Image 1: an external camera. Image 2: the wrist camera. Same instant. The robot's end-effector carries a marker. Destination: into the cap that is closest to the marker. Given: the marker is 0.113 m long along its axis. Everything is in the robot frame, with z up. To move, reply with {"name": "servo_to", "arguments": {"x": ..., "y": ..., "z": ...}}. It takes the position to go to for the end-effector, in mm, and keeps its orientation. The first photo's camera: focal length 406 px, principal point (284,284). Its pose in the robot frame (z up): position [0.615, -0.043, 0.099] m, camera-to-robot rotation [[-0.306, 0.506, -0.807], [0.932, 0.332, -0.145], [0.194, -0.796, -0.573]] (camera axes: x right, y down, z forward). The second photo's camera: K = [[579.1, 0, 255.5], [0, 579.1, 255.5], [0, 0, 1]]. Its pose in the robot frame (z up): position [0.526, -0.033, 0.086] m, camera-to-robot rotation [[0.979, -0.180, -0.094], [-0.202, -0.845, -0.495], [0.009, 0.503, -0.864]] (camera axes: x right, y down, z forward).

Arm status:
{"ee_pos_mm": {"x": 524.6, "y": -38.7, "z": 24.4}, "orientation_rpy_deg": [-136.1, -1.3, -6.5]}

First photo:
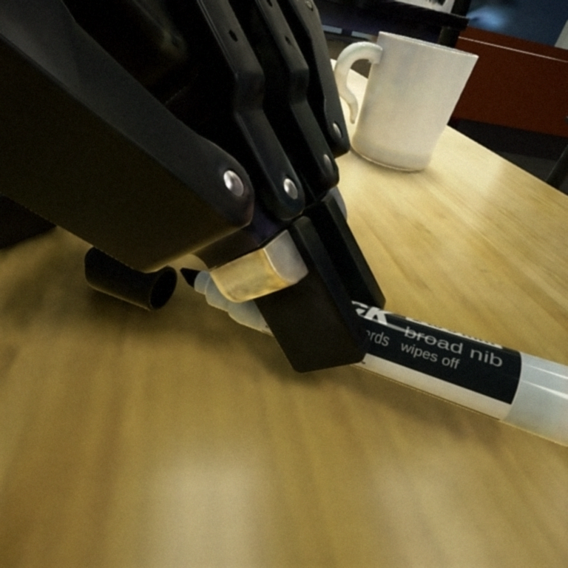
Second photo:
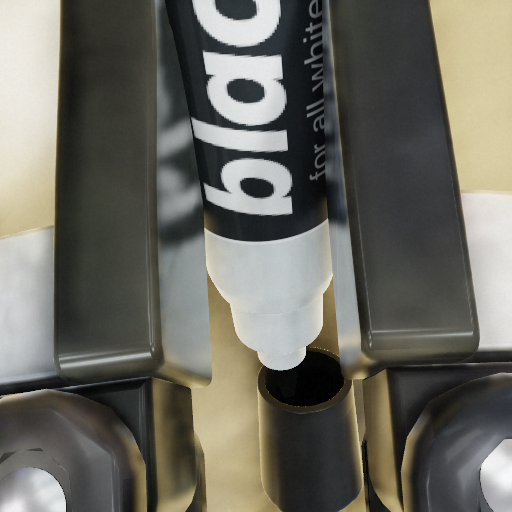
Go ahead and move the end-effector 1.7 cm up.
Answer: {"name": "servo_to", "arguments": {"x": 524.6, "y": -38.7, "z": 41.4}}
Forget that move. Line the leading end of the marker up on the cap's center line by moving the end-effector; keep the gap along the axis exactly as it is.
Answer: {"name": "servo_to", "arguments": {"x": 527.5, "y": -39.0, "z": 17.1}}
